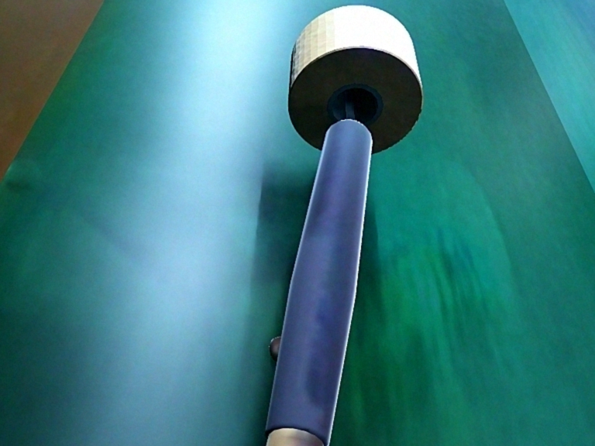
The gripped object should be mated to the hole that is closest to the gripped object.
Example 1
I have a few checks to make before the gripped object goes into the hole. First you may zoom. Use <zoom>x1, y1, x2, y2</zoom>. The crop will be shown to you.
<zoom>240, 30, 470, 260</zoom>
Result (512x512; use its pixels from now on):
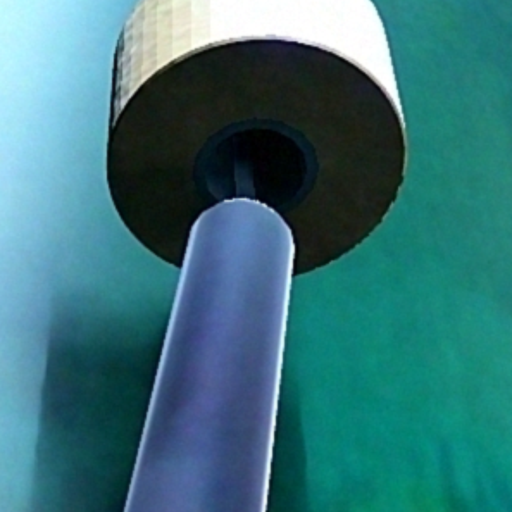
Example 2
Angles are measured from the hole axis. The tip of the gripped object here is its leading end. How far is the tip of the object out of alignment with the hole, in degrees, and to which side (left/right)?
7 degrees, right
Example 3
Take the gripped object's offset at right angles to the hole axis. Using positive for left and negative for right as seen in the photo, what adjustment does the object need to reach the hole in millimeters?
-3 mm
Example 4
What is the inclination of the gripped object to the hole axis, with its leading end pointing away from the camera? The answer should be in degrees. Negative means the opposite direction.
+9
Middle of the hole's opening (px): (255, 171)
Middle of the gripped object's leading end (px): (242, 236)
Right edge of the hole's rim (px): (307, 167)
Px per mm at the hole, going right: 4.6
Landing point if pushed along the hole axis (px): (239, 171)
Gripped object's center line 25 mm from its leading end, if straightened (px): (247, 320)
